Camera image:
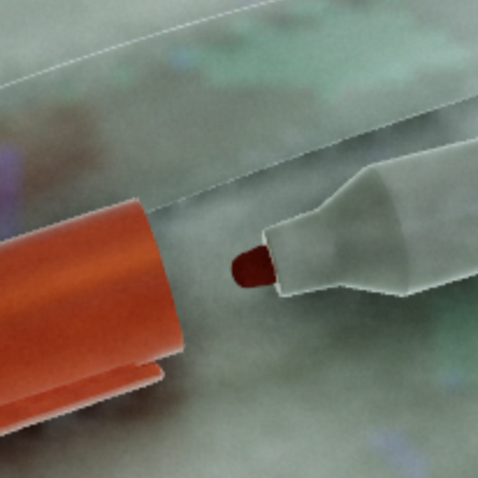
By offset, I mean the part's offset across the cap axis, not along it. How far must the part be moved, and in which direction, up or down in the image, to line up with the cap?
2 mm up
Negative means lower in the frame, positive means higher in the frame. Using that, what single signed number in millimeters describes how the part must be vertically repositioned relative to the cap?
+2 mm
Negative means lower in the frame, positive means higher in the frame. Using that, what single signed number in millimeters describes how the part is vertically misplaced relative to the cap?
-2 mm
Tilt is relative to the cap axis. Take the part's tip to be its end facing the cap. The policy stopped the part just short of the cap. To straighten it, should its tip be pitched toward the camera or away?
Its tip should be pitched toward the camera.
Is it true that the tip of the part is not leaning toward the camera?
Yes
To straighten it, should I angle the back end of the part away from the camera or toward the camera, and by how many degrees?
Away from the camera, 8 degrees
